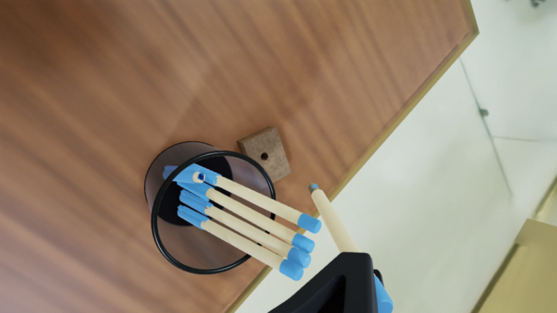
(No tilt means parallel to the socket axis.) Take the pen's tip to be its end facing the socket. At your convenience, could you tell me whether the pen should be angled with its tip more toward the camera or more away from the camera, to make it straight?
Toward
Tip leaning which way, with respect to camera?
Away from the camera.
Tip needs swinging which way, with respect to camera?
Toward the camera.
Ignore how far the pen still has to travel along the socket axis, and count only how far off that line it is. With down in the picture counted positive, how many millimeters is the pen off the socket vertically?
7.5 mm
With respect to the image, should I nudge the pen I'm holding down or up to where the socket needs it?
up
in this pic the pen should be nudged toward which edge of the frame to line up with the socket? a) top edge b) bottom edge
a
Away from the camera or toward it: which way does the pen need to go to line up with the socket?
away
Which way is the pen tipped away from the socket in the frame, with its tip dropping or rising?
rising
